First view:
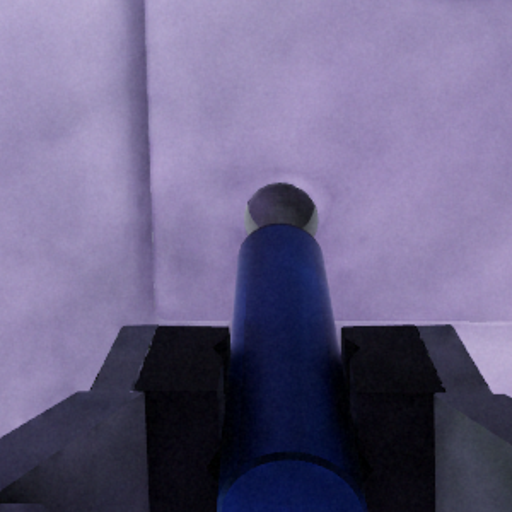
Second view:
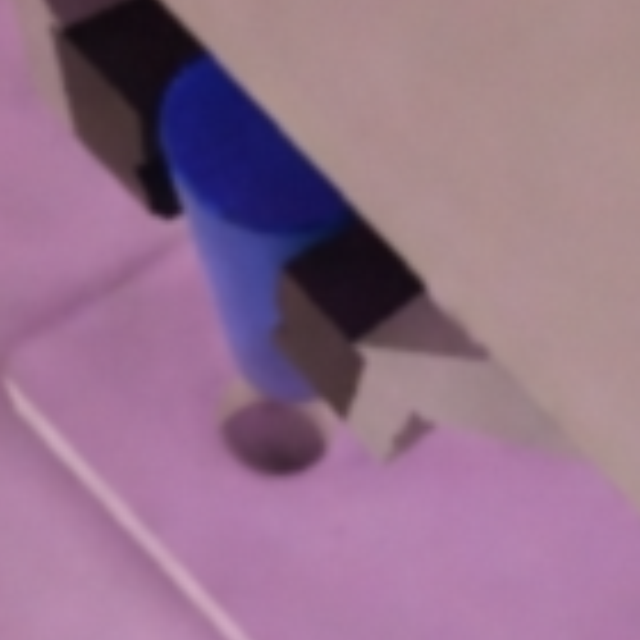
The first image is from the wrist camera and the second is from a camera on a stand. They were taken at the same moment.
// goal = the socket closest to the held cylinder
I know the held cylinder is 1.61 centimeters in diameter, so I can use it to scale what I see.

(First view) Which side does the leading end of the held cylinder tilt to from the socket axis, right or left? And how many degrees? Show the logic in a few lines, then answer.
Leading end at (280, 261)
30 mm back along its center line: (285, 382)
If it were straight, that would be at (280, 345)
The difference has a component of 4.6 px right
At about 7.36 px/mm, that's 4.6 / 7.36 = 0.6 mm
Its back end leans asin(0.6 / 30) = 1° that way, so its leading end points left
Answer: Left, 1°

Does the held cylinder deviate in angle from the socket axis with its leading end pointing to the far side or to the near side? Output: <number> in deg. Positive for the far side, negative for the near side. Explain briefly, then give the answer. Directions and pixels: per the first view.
If it were straight, the held cylinder would be seen about 21° from end-on
It's seen about 31° from end-on
Its back end leans 31 - 21 = 10° to the far side, so its leading end points to the near side
Answer: -10
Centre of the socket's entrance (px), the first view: (281, 219)
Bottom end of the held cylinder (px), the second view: (296, 339)
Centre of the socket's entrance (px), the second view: (278, 419)
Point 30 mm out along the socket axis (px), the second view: (297, 328)
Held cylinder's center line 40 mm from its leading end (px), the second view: (279, 186)
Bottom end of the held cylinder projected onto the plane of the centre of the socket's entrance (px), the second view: (280, 417)
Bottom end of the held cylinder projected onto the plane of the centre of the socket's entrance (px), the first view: (280, 217)

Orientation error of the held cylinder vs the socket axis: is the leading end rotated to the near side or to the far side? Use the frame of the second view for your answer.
Far side

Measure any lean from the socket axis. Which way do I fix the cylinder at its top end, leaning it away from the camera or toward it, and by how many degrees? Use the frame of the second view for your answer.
Away from the camera, 9°
